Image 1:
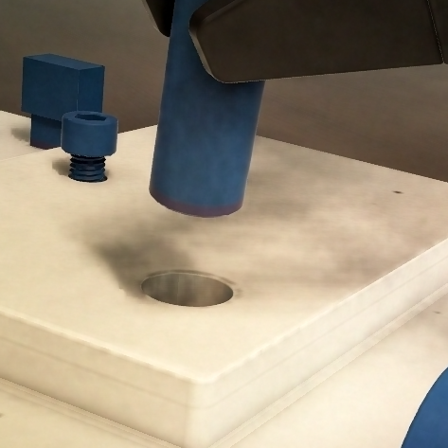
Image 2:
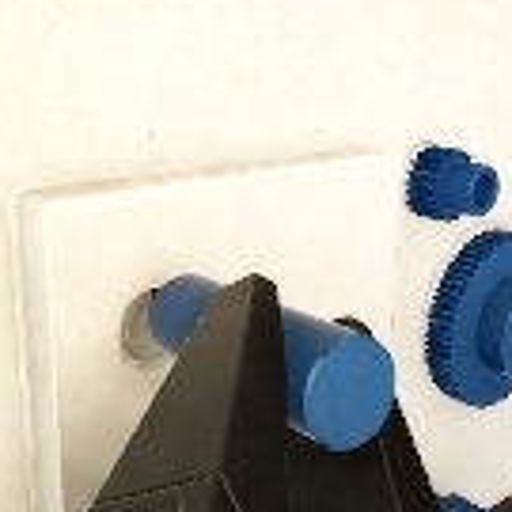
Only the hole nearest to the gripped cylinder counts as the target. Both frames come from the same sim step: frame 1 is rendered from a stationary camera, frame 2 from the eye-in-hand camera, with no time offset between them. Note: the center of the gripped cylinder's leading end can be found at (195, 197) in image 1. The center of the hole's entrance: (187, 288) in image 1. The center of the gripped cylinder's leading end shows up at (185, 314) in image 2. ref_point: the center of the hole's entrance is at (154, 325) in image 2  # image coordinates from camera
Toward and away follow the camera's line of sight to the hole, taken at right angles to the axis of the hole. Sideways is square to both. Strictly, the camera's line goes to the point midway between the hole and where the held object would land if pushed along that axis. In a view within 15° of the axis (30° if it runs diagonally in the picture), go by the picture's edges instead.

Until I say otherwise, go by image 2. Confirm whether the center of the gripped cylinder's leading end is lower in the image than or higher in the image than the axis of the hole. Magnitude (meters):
Higher, 0.0048 m
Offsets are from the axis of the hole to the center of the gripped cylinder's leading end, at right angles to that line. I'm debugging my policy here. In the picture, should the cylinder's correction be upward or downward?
Downward
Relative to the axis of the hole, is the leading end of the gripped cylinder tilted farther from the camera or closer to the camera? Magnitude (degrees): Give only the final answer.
Farther, 9 degrees
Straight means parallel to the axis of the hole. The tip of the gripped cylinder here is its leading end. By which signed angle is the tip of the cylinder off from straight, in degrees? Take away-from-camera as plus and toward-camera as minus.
+9°
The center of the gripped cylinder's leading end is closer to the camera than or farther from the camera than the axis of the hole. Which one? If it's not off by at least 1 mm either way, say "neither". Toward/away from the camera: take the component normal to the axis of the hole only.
Closer
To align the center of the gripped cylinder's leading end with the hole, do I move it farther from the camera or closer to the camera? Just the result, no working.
Farther
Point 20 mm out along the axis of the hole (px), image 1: (197, 185)
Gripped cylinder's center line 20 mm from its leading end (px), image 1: (213, 86)
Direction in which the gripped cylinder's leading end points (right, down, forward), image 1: [-0.20, 0.87, 0.44]
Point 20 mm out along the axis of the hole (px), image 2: (209, 354)
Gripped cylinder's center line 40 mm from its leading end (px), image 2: (313, 374)
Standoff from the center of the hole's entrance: 0.0214 m
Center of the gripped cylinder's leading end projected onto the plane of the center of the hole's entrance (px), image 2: (127, 286)
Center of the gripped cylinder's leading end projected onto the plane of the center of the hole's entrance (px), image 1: (185, 313)
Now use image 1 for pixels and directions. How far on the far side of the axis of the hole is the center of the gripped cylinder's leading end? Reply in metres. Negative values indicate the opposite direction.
-0.0122
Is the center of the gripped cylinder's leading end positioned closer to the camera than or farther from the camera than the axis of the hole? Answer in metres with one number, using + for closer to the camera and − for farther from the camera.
+0.0122
